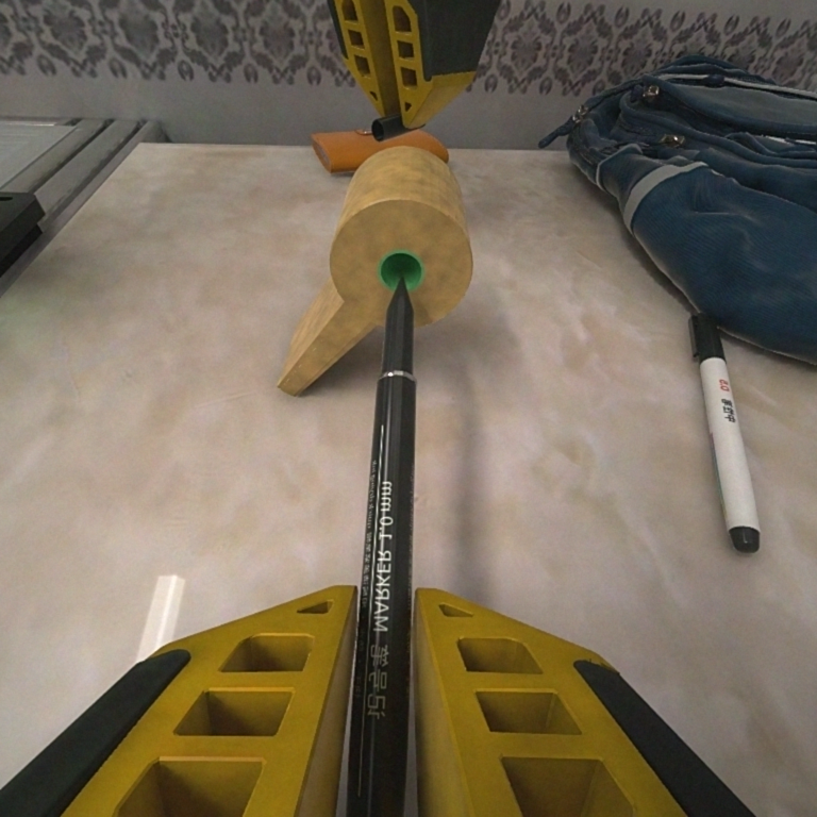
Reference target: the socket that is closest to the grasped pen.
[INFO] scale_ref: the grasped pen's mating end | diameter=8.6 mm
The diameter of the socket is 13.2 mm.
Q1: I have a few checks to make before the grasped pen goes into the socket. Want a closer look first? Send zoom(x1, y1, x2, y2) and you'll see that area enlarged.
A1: zoom(340, 200, 490, 350)
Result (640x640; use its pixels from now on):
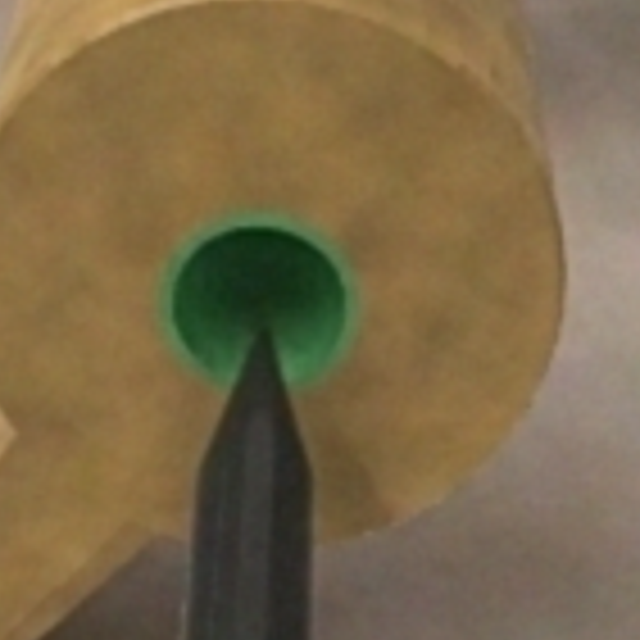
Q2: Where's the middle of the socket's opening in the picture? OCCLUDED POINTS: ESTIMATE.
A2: [259, 308]
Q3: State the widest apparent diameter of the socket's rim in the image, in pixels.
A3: 176 px
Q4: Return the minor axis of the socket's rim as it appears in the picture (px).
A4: 159 px
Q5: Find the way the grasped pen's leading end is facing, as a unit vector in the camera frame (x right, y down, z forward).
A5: [0.03, -0.86, 0.50]
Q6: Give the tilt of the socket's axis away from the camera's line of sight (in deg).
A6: 30 degrees
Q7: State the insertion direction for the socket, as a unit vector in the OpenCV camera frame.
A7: [0.02, -0.74, 0.67]
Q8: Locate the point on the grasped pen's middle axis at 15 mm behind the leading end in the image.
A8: [255, 475]
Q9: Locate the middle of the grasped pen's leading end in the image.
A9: [263, 322]
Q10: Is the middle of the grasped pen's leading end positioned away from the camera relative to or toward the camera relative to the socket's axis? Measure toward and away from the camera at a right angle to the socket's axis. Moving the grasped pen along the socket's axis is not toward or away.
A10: toward
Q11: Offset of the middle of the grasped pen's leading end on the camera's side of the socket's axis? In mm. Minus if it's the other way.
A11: 1.5
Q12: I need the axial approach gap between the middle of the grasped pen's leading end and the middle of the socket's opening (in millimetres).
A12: 4.6 mm
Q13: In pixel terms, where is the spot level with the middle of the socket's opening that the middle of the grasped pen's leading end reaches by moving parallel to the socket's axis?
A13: [265, 289]
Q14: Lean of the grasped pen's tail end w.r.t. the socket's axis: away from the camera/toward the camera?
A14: away
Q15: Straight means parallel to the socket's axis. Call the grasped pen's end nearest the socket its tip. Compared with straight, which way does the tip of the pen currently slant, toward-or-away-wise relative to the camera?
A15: Toward the camera
